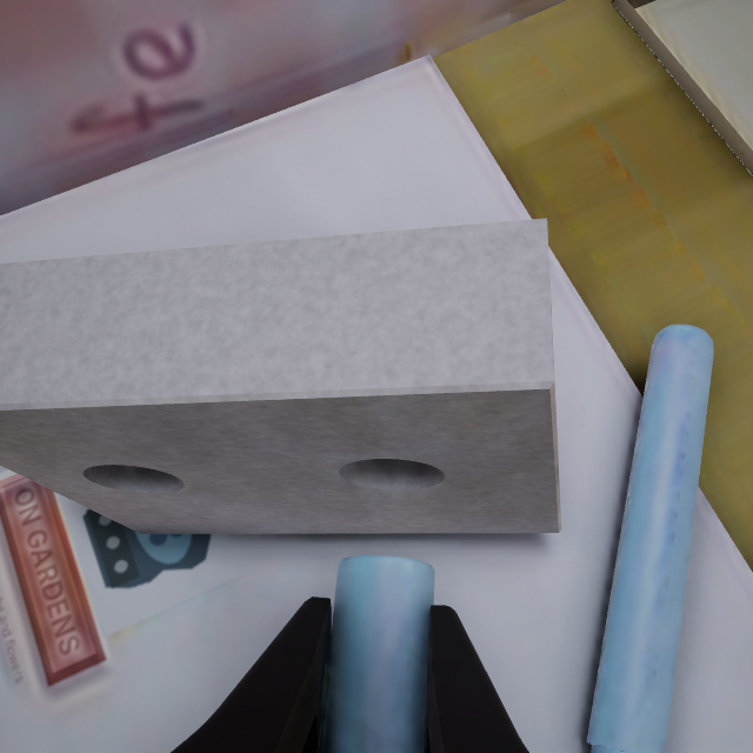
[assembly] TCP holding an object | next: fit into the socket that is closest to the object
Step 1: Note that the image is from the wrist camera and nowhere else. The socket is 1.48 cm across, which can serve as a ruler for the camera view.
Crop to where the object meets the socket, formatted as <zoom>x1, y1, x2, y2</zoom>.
<zoom>180, 333, 600, 753</zoom>
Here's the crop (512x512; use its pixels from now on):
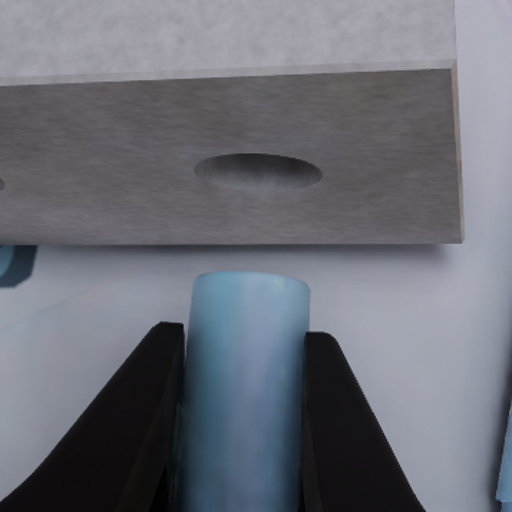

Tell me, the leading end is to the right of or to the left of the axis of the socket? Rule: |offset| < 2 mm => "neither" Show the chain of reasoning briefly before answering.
Leading end at [251, 282], socket at [258, 173]
Gap along the axis ≈ 11.3 mm
Pushed straight in, it lands at [255, 187]
Its miss has a component of 1.9 px to the left
Scale that way ≈ 8.48 px/mm
Offset = 1.9 / 8.48 = 0.2 mm
Answer: neither

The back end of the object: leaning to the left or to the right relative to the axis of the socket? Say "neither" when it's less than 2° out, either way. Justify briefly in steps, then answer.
Leading end at [251, 282]
20 mm back along its center line: [240, 468]
If it were straight, that would be at [243, 468]
The difference has a component of 3.2 px to the left
At about 9.25 px/mm, that's 3.2 / 9.25 = 0.3 mm
Its back end leans asin(0.3 / 20) = 1° that way, so its leading end points to the right
Answer: neither

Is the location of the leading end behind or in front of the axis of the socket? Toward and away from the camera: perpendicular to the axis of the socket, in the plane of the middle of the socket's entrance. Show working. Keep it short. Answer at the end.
Leading end at [251, 282], socket at [258, 173]
Gap along the axis ≈ 11.3 mm
Pushed straight in, it lands at [255, 187]
Its miss has a component of 14.5 px away from the viewer
Scale that way ≈ 2.41 px/mm
Offset = 14.5 / 2.41 = 6.0 mm
Answer: behind

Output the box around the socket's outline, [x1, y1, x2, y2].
[193, 153, 322, 191]

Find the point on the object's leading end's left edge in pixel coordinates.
[192, 278]

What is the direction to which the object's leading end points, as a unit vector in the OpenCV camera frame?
[0.06, -0.92, 0.39]

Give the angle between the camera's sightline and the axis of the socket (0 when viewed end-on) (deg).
73°
